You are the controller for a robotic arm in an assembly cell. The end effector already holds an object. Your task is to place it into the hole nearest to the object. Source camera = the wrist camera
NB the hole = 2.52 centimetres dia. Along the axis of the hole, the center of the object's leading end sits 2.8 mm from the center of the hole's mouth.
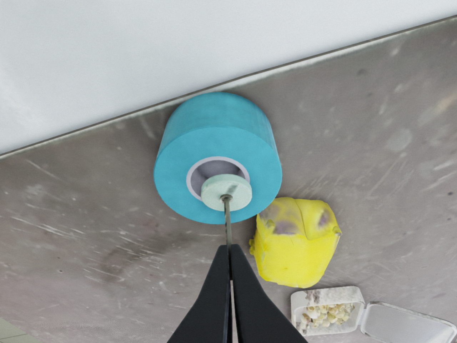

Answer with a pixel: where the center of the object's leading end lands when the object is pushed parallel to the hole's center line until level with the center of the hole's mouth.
[226, 185]
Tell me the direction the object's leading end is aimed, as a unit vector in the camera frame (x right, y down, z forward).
[0.00, -0.76, 0.65]
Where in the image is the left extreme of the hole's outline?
[190, 182]
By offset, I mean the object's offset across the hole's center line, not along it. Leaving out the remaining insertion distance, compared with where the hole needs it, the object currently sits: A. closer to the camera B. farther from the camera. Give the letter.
B
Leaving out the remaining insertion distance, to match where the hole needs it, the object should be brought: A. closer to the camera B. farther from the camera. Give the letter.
A
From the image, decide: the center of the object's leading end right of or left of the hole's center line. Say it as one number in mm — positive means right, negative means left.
3.8
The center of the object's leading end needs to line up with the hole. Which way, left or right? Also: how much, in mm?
Left, 3.8 mm
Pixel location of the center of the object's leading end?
[226, 189]
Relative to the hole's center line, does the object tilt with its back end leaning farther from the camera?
Yes
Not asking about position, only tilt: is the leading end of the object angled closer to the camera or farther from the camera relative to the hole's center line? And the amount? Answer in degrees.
Closer, 11 degrees
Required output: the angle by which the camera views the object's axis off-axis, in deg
53 degrees
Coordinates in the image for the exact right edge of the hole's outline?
[245, 182]
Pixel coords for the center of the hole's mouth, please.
[218, 182]
